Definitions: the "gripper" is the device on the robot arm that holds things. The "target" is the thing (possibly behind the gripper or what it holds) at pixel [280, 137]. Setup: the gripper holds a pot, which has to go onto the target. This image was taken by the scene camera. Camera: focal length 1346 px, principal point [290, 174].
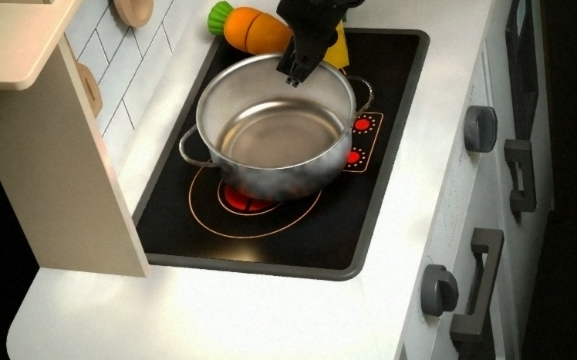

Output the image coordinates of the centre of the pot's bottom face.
[282, 153]

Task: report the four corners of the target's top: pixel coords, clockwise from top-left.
[225, 28], [421, 34], [349, 270], [124, 251]

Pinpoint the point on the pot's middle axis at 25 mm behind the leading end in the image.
[279, 131]

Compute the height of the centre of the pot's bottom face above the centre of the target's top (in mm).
10.3

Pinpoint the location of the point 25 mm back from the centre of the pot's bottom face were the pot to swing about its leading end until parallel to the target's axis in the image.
[276, 130]

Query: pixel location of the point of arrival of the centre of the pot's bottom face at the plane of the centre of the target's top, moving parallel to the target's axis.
[285, 162]

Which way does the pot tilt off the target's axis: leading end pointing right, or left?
left

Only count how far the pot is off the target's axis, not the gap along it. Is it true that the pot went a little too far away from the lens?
No

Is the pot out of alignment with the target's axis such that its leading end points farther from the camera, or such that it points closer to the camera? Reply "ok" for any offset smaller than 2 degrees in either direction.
farther
